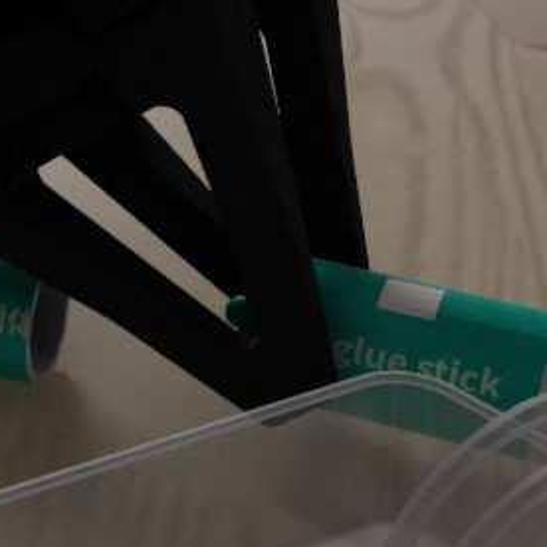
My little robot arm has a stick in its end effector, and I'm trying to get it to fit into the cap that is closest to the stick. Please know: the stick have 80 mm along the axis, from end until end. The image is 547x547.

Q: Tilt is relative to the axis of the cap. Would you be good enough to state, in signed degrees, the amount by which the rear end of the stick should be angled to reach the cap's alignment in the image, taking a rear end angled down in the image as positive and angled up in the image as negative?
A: -3°

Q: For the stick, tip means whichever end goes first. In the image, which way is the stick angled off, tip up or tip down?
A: Tip up

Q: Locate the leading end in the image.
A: (225, 308)

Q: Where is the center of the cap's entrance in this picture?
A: (49, 318)

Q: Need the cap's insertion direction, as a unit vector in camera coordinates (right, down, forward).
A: [-0.93, -0.14, 0.35]

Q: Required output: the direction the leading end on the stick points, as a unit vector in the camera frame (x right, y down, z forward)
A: [-0.91, -0.19, 0.36]

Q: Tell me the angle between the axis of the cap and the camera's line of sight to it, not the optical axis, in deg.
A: 74 degrees

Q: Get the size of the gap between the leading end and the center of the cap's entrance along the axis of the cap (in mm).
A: 31.8 mm

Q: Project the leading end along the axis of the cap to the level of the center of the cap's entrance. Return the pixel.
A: (53, 278)

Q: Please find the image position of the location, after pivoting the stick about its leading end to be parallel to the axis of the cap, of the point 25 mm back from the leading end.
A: (368, 334)
